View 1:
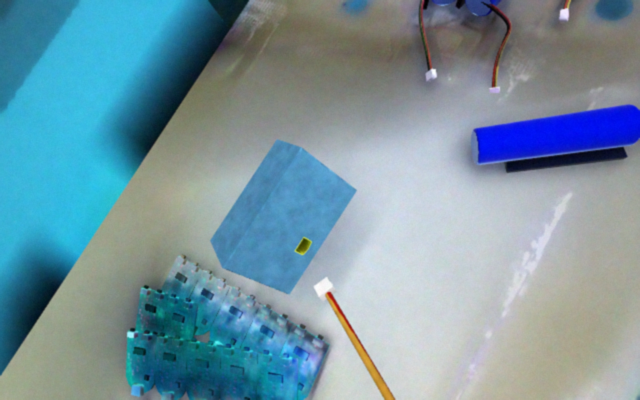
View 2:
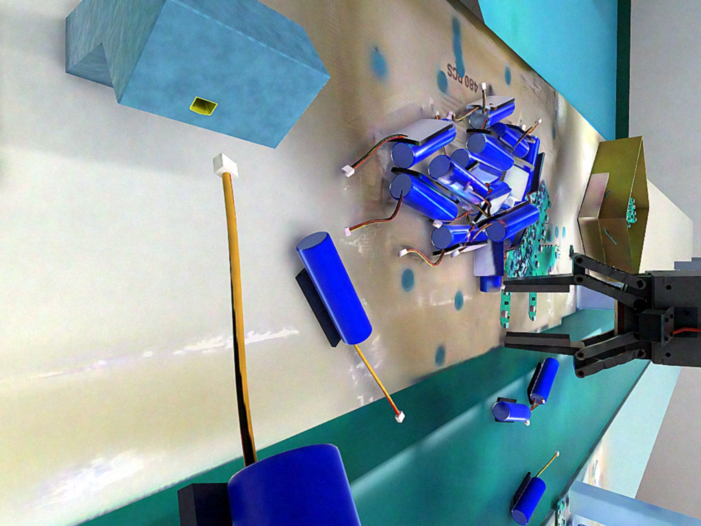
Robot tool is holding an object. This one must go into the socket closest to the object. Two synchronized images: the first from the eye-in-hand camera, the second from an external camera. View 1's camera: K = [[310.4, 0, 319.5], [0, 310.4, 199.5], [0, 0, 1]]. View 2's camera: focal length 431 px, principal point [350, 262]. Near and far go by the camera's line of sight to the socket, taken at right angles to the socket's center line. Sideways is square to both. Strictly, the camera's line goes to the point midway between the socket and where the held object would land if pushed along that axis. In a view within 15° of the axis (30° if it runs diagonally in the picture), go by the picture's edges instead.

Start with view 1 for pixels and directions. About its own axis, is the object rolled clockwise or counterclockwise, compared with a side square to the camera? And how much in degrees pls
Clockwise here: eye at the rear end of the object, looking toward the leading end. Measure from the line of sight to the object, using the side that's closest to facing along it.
7.4° counterclockwise

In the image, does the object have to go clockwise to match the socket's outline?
No.

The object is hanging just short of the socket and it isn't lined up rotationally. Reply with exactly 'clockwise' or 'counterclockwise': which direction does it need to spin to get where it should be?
counterclockwise
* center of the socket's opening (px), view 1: [303, 246]
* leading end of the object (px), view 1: [322, 284]
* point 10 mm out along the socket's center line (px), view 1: [314, 256]
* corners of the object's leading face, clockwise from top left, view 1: [313, 286], [326, 276], [331, 282], [318, 291]
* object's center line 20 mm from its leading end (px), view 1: [346, 327]
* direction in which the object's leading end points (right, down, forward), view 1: [-0.35, -0.39, 0.85]
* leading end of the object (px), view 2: [224, 161]
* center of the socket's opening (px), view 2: [203, 106]
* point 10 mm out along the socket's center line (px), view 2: [211, 130]
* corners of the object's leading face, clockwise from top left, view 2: [211, 159], [221, 151], [236, 163], [226, 170]
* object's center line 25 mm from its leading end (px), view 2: [240, 231]
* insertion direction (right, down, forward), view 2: [-0.39, -0.84, 0.39]
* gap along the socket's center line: 28.1 mm
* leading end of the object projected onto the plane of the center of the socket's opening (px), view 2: [198, 90]
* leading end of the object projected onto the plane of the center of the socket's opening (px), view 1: [290, 249]

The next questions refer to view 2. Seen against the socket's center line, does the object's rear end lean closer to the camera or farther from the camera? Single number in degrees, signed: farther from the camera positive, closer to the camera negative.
-8.1

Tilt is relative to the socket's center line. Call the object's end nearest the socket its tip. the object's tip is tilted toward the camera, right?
no
